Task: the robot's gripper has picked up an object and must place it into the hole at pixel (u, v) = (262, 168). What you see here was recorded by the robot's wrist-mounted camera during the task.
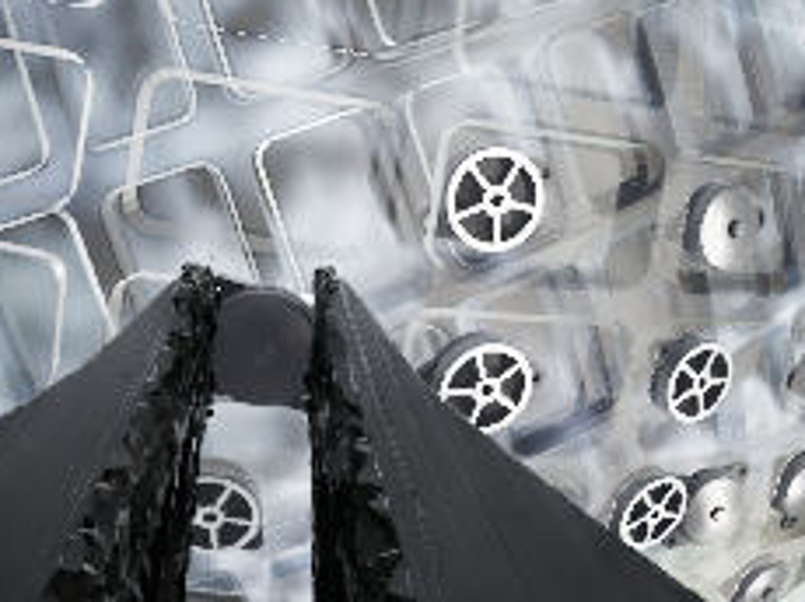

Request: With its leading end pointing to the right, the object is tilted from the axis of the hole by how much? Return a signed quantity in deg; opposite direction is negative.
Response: 4
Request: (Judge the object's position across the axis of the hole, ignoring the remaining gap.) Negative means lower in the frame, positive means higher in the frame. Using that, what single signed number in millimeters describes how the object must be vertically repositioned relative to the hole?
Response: +27.3 mm
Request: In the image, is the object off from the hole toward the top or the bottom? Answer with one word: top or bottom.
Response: bottom
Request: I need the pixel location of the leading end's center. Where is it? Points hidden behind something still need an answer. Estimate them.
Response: [262, 341]
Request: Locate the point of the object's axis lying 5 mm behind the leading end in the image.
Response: [261, 351]
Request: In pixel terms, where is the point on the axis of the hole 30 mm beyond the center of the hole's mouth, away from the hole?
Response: [274, 189]
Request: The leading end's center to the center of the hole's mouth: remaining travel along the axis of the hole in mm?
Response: Unclear from nearly end-on: probably 0 to 6 mm. A side view would help.
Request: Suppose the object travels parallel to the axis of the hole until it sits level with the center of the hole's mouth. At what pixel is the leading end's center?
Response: [262, 338]
